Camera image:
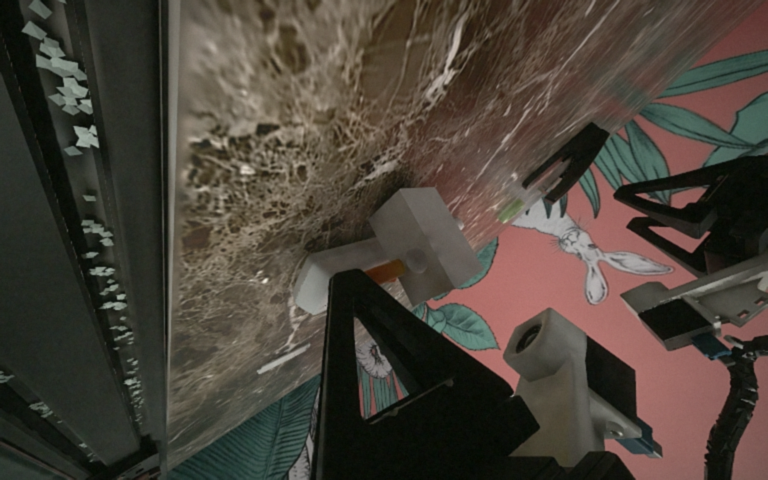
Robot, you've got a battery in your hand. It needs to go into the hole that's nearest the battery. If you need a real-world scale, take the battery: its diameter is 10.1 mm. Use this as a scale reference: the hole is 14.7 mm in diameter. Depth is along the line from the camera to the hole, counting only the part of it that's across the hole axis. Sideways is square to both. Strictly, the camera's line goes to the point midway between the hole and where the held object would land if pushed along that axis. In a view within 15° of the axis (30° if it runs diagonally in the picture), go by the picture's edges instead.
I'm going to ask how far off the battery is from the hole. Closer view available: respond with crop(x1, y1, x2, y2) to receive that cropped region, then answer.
crop(340, 220, 440, 320)
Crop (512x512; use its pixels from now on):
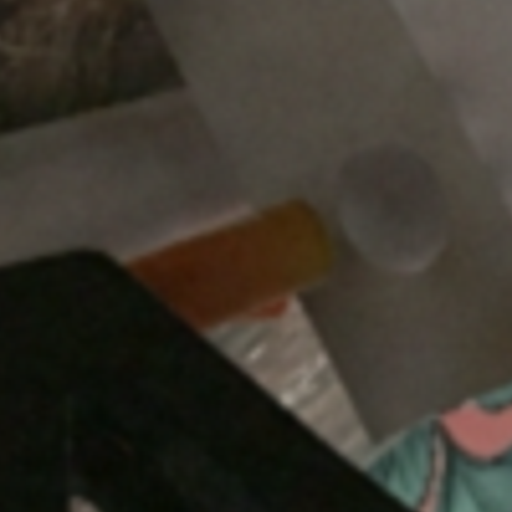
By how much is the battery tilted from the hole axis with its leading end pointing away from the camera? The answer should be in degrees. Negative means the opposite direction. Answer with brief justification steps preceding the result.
Leading end at [314, 235]
20 mm back along its center line: [166, 296]
If it were straight, that would be at [191, 286]
The difference has a component of 31.1 px farther from the camera
At about 6.37 px/mm, that's 31.1 / 6.37 = 4.9 mm
Its back end leans asin(4.9 / 20) = 14° that way, so its leading end points closer to the camera
Answer: -14
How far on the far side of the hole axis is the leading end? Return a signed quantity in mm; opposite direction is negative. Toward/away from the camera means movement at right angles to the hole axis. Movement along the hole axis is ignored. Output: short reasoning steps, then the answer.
Leading end at [314, 235], hole at [390, 206]
Gap along the axis ≈ 1.7 mm
Pushed straight in, it lands at [324, 232]
Its miss has a component of 70.4 px farther from the camera
Scale that way ≈ 6.86 px/mm
Offset = 70.4 / 6.86 = 10.3 mm
Answer: 10.3
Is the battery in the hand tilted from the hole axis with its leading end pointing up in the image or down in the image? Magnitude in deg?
0°
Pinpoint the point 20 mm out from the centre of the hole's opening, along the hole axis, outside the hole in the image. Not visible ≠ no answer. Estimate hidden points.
[268, 255]
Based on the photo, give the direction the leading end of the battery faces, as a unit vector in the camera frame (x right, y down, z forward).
[0.81, -0.26, 0.52]
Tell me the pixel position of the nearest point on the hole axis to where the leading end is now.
[380, 210]
